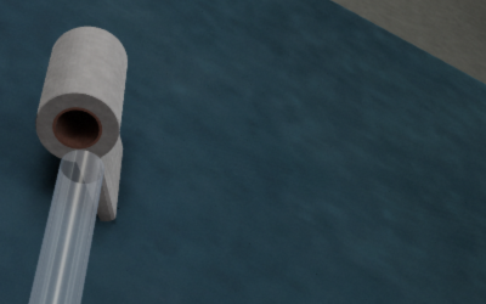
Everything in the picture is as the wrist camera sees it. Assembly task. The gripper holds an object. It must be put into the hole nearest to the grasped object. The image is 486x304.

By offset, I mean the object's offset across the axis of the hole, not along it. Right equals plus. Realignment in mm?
-3 mm

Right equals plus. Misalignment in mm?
3 mm

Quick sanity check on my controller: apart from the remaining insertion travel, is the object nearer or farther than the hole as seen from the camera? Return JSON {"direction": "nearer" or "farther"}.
{"direction": "nearer"}

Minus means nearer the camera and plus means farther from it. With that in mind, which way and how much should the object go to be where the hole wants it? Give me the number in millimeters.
+3 mm

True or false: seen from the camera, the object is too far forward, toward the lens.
True

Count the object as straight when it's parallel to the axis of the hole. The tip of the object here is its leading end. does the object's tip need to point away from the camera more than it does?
yes

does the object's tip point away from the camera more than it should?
no

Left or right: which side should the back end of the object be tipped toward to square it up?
Right
